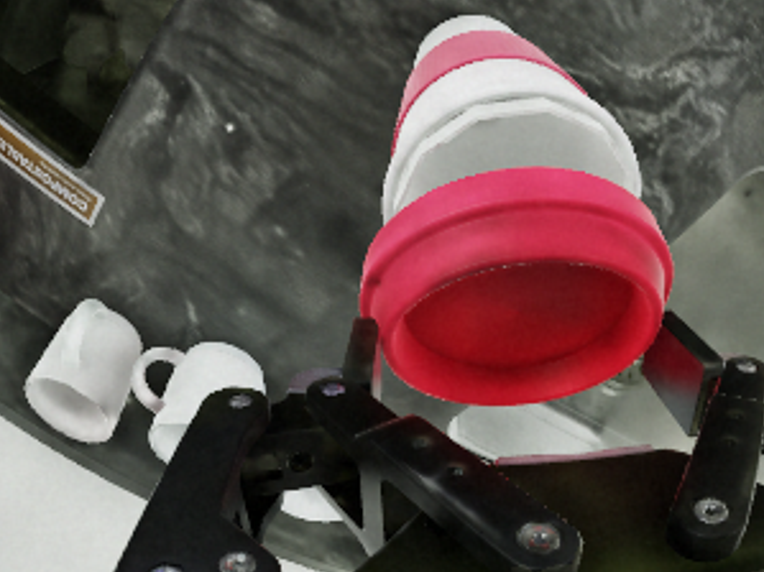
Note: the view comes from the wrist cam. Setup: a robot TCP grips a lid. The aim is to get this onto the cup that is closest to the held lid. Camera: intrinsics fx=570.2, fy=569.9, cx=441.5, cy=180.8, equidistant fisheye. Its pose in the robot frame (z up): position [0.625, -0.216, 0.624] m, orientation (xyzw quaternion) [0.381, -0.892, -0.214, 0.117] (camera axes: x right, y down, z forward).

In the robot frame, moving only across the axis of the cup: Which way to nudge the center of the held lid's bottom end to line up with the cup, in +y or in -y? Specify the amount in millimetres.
7.3 mm -y
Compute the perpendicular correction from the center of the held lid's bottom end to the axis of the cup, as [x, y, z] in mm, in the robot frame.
[1.2, -7.3, 0.0]
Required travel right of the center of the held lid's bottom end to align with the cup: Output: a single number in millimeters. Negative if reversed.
+6.0
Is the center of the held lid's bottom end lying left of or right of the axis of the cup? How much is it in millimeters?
6.0 mm left
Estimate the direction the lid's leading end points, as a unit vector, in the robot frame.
[0.17, -0.18, -0.97]
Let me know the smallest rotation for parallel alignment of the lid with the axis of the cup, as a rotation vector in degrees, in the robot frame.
[10, 10, 0]
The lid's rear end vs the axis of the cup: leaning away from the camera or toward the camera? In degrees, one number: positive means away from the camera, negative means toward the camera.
+13
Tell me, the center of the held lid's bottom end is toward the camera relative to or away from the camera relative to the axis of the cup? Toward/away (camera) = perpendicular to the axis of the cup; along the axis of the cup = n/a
away
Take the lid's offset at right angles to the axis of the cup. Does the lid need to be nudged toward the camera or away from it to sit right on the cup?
Toward it
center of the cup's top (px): [520, 225]
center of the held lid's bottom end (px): [515, 281]
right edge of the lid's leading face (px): [662, 248]
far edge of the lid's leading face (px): [538, 352]
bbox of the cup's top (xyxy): [395, 109, 636, 317]
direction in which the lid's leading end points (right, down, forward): [-0.03, -0.67, 0.74]
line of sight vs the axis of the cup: 34 degrees
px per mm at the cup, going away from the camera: 2.5
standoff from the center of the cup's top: 21.7 mm
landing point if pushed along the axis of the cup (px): [505, 240]
